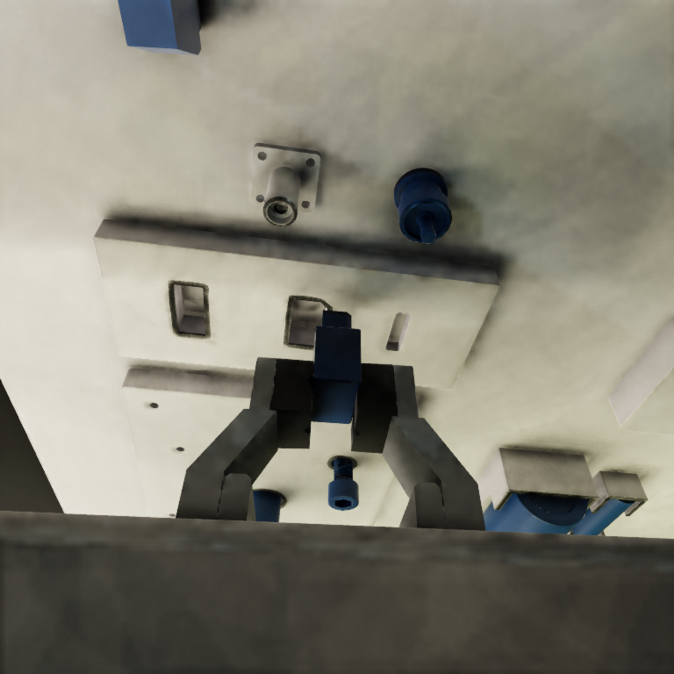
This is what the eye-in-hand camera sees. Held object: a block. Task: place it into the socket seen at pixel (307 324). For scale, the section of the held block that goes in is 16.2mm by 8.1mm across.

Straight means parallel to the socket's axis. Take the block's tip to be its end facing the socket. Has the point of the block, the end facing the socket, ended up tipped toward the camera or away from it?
Toward the camera
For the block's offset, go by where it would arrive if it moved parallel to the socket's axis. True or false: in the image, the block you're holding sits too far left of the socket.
False
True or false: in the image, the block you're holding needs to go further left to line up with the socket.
True
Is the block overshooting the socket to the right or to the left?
right
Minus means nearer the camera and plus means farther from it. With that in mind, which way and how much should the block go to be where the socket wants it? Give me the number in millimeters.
+10.6 mm
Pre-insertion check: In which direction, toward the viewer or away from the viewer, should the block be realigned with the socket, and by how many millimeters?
Away from the viewer, 10.6 mm
